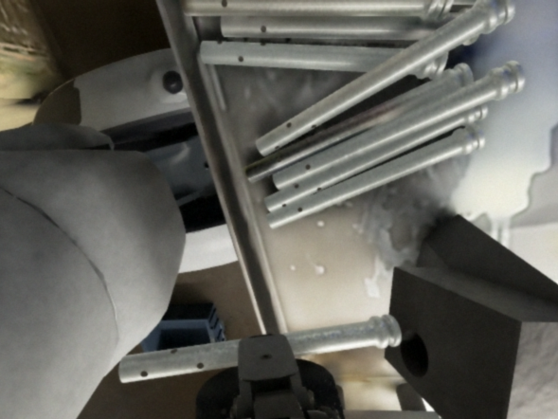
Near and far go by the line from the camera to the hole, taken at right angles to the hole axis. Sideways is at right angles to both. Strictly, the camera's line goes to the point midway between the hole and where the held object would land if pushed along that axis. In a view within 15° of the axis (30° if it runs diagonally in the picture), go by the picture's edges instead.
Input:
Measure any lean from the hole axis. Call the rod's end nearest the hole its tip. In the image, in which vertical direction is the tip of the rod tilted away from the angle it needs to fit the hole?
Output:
Up
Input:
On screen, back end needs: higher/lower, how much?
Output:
Higher, 8°
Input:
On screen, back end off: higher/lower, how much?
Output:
Lower, 8°
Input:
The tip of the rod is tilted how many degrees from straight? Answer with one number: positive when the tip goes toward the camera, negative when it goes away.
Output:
+5°
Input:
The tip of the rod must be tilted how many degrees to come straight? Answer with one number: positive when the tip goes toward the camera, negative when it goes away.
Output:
-5°
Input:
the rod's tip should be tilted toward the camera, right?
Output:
no
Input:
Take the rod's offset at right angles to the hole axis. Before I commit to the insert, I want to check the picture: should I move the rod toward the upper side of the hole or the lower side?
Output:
Move it toward the lower side in the picture.
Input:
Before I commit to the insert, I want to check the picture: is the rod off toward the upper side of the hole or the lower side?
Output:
It's off toward the upper side in the picture.
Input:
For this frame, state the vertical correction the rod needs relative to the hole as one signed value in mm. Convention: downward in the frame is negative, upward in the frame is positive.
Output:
-10.3 mm
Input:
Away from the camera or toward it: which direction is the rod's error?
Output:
Away from the camera.
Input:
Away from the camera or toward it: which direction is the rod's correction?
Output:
Toward the camera.
